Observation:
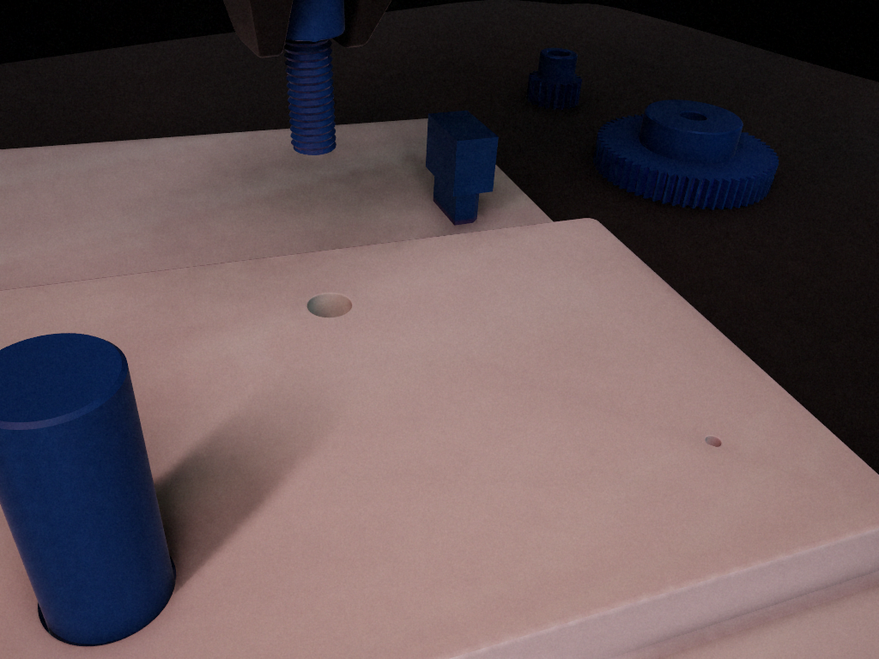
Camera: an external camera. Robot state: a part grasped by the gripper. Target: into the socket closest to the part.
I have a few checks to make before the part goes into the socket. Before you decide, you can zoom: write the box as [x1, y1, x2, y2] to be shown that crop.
[70, 90, 570, 590]
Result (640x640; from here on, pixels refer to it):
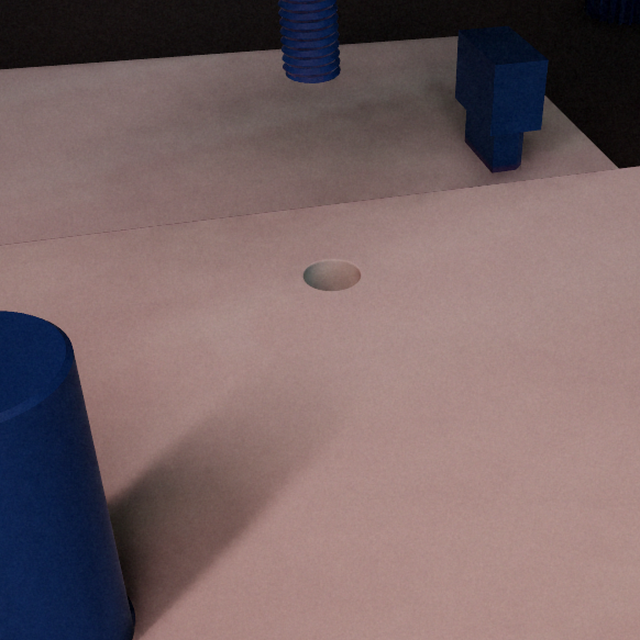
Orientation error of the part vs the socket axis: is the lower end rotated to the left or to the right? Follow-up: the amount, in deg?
Right, 1°
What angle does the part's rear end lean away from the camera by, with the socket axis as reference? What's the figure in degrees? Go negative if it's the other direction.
0
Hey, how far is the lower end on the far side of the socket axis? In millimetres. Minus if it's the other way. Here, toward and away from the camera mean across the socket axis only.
1.6
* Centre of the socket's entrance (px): (332, 274)
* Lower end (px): (312, 72)
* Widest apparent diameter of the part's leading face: 57 px
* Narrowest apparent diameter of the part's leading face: 22 px
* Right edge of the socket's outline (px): (360, 273)
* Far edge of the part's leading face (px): (311, 61)
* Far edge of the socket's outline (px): (331, 259)
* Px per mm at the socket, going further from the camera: 3.4
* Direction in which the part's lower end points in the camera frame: [-0.04, 0.81, 0.58]
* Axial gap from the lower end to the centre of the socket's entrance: 33.6 mm
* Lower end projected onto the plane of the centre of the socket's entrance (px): (319, 269)
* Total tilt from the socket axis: 1°
